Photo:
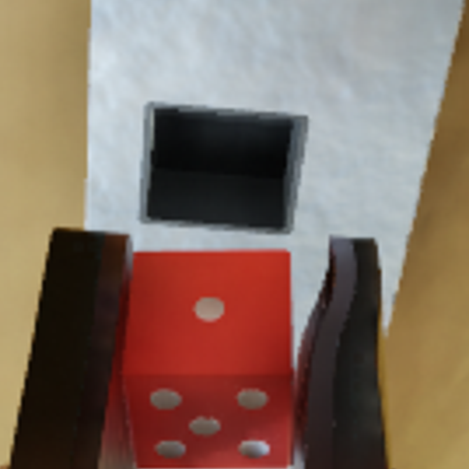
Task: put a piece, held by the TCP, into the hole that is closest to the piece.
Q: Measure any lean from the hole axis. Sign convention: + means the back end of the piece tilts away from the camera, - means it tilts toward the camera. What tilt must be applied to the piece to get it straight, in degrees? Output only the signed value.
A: -4.1
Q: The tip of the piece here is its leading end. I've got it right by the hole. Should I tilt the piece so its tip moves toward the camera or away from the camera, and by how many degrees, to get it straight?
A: Tip away from the camera, 4.1°
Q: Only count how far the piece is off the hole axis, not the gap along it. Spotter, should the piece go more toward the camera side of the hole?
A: No
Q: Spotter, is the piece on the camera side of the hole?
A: Yes
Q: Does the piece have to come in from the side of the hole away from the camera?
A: No
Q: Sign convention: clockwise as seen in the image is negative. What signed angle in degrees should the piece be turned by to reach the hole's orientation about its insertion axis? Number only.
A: -6.4
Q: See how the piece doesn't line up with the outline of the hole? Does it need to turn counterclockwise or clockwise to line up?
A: clockwise
